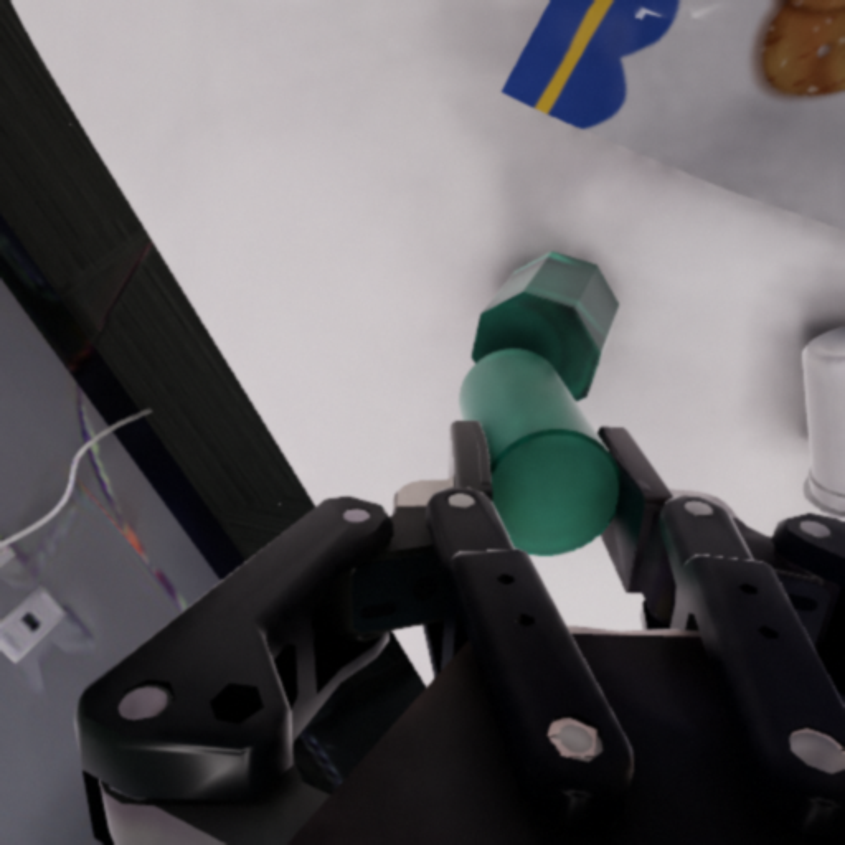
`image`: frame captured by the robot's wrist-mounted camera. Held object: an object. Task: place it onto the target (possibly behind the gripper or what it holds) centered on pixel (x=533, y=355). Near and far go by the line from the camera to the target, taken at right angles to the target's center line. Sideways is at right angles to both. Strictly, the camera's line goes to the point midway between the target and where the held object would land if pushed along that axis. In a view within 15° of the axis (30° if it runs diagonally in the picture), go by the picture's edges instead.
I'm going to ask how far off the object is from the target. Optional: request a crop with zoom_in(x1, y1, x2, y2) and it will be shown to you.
zoom_in(240, 210, 650, 620)
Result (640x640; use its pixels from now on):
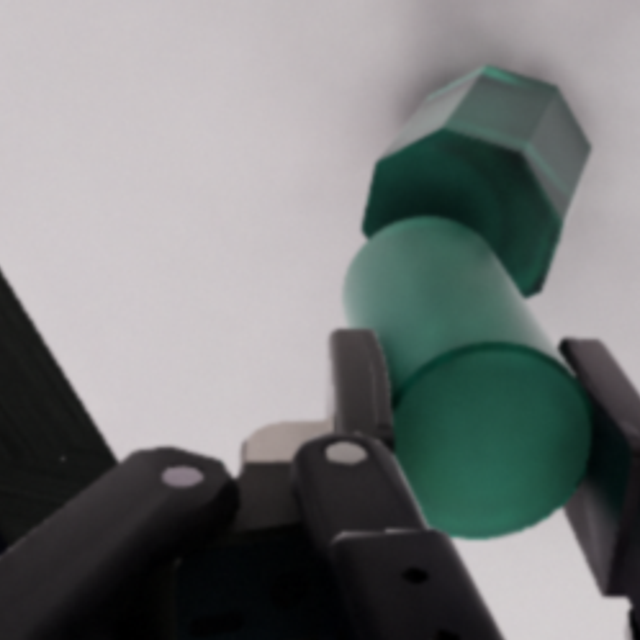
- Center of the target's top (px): [457, 227]
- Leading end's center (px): [421, 293]
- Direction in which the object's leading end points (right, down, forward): [-0.03, -0.34, 0.94]
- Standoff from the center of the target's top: 18.3 mm
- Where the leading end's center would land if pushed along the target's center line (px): [446, 250]
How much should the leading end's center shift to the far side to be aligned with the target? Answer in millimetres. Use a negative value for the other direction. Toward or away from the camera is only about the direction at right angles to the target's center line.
-5.6
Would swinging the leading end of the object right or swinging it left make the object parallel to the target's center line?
Right
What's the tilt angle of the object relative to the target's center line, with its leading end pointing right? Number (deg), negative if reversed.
-16
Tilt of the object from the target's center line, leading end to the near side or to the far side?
Far side
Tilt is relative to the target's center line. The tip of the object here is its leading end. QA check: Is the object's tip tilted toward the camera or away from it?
The tip is tilted 21° away from the camera.
